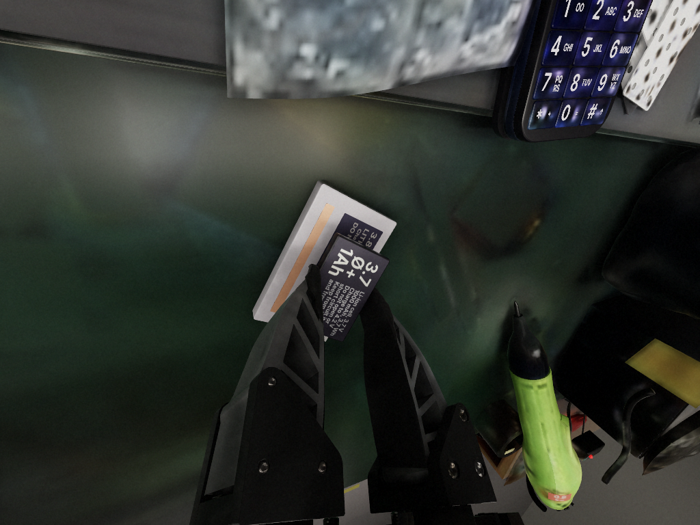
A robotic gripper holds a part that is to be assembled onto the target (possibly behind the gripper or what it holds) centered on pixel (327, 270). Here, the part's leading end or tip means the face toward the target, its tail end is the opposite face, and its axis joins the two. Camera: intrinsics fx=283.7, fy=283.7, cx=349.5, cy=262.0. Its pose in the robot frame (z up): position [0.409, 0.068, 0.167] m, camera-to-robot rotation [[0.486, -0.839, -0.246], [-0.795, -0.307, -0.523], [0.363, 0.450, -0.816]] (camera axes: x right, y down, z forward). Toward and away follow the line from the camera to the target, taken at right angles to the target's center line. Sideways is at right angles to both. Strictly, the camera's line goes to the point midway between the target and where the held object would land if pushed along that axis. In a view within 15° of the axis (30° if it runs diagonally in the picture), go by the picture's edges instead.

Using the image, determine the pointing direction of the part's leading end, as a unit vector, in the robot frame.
[-0.08, -0.09, -0.99]

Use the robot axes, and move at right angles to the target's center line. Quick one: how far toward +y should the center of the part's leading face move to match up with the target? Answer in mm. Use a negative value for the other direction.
0.1

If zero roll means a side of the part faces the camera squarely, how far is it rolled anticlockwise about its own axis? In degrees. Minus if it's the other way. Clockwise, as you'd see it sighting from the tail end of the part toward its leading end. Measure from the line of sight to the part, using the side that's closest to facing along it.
31

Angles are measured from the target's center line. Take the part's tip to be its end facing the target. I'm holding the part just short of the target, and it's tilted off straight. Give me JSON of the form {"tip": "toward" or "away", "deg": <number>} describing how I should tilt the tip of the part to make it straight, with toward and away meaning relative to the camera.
{"tip": "toward", "deg": 7}

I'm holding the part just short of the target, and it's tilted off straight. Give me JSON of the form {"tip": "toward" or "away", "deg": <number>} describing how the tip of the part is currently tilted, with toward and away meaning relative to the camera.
{"tip": "away", "deg": 7}

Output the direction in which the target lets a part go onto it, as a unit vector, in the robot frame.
[0.00, 0.00, -1.00]

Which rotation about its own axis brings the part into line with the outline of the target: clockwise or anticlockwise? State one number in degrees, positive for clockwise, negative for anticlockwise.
-1
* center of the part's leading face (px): (338, 288)
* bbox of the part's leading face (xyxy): [286, 231, 387, 337]
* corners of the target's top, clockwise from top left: (322, 182), (398, 223), (330, 336), (252, 320)
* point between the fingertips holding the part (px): (338, 287)
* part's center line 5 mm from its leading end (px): (340, 293)
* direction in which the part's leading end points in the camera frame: [-0.33, -0.35, 0.88]
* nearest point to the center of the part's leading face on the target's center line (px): (338, 288)
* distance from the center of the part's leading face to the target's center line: 0.2 mm
